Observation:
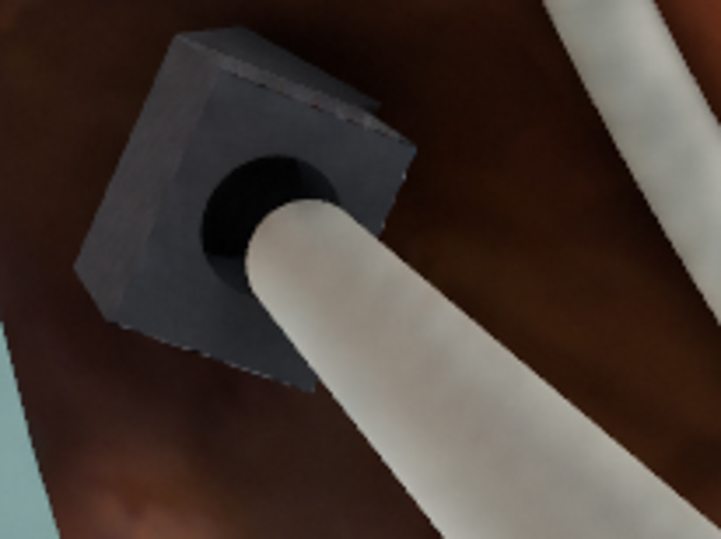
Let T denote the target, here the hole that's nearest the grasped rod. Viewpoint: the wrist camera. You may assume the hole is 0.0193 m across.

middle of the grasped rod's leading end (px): (306, 259)
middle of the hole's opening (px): (272, 227)
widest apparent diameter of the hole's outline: 147 px
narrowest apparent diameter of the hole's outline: 136 px
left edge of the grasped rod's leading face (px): (246, 264)
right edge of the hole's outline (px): (343, 221)
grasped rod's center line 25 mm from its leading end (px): (339, 293)
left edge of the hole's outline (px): (200, 232)
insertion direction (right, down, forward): [-0.35, -0.06, 0.93]
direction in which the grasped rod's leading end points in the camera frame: [-0.28, 0.00, 0.96]
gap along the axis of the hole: 9.9 mm
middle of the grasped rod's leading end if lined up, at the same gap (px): (289, 243)

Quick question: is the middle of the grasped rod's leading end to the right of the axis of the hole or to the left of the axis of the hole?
right

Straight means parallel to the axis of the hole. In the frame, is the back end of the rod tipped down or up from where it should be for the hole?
up

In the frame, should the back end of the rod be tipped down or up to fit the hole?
down

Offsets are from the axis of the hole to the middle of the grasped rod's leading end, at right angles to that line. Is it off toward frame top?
No

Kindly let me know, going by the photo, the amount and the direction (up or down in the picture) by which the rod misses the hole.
Down, 2.4 mm

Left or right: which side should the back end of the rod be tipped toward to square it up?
Right

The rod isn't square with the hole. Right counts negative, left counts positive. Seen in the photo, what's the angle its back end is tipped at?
4°
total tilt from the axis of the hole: 6°
